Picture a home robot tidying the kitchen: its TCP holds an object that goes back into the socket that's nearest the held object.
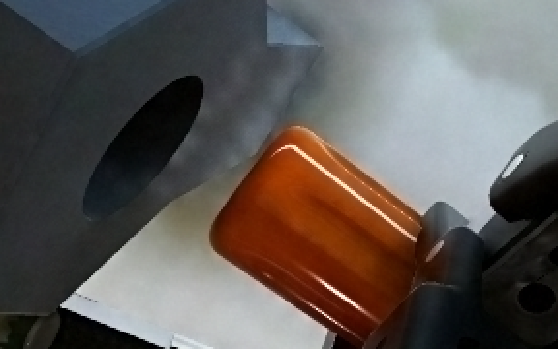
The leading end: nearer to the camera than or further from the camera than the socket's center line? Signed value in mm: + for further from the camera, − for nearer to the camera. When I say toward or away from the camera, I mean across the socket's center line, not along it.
9
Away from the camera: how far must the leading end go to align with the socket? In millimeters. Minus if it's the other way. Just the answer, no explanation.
-9
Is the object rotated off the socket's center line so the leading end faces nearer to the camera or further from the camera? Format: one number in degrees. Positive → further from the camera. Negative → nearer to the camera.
-7
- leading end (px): [246, 178]
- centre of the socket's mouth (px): [147, 148]
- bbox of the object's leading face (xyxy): [202, 122, 288, 235]
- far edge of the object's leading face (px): [247, 181]
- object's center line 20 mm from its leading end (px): [327, 237]
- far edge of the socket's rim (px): [168, 161]
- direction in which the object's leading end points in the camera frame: [-0.78, -0.59, -0.21]
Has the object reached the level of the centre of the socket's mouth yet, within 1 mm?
no
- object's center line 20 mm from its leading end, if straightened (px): [328, 236]
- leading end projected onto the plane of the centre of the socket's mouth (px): [179, 131]
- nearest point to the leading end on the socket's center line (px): [220, 200]
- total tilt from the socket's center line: 7°
